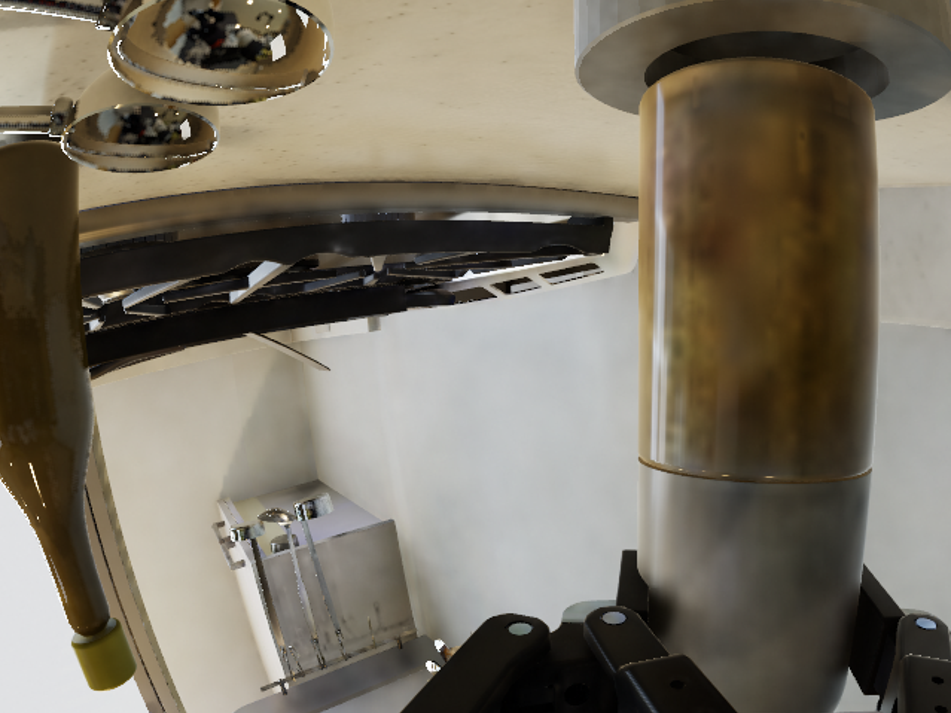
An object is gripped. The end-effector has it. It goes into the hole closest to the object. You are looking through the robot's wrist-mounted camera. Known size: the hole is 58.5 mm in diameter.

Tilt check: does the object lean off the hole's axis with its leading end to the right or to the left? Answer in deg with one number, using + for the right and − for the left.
1
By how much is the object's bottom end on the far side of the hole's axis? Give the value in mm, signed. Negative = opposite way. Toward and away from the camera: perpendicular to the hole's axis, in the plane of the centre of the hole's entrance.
5.0
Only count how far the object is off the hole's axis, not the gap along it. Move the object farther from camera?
No
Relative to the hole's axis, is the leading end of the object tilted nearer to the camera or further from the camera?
further
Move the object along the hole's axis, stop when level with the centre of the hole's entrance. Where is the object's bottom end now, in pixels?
(755, 86)
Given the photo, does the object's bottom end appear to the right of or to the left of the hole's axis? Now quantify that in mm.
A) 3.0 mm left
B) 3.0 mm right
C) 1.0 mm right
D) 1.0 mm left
A
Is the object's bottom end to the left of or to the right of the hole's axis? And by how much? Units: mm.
left, 3.0 mm
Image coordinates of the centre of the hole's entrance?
(767, 79)
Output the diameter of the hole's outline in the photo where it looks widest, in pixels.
246 px
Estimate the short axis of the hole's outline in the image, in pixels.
83 px
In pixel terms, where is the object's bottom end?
(756, 106)
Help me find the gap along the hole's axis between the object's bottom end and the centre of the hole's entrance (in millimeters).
5.6 mm
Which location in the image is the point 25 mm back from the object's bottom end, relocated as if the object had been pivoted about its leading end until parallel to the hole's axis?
(760, 200)
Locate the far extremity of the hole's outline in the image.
(768, 114)
